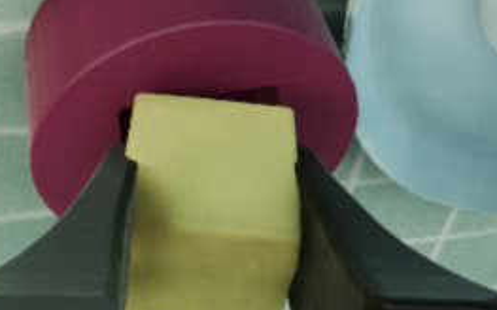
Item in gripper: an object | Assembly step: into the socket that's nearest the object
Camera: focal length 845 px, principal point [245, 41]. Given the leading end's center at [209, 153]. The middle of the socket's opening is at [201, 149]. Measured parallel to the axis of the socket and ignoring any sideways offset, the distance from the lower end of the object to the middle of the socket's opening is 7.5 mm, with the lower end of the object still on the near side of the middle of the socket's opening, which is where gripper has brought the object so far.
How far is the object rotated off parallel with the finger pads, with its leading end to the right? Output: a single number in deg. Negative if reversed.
5
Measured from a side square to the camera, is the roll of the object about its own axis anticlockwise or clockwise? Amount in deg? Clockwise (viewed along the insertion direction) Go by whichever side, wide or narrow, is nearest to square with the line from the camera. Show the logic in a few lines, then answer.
Across its leading end, its midline runs from [133, 147] to [284, 160]
Square to the camera, that would run from [133, 148] to [284, 158]
So it's rolled about 2° clockwise
So: 2° clockwise
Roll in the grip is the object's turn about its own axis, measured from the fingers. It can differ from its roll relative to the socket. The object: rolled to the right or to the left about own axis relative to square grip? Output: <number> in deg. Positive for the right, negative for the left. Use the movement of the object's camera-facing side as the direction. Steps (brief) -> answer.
Across its leading end, its midline runs from [133, 147] to [284, 160]
Square in the fingers, that would run from [133, 146] to [284, 161]
So it's rolled about 1° to the left
So: -1
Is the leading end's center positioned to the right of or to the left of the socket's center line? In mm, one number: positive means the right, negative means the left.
1.5
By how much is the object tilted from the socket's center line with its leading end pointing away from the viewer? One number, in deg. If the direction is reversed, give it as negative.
4
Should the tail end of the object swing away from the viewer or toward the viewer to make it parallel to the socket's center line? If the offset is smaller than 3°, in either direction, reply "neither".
Away
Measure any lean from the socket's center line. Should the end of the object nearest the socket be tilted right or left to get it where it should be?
left
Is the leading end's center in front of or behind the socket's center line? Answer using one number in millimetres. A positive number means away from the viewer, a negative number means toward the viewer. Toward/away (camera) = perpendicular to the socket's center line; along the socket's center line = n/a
-6.9
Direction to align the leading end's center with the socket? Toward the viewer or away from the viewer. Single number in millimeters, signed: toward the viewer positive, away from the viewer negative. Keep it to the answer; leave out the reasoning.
-6.9
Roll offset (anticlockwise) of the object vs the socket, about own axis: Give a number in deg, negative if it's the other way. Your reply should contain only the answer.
-5
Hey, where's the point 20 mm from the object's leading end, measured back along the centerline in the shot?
[203, 225]
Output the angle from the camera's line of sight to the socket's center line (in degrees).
50
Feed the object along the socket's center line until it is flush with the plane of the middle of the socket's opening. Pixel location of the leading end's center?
[202, 129]
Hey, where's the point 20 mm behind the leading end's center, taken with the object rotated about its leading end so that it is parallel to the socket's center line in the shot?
[228, 225]
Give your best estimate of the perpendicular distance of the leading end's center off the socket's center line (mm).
7.0
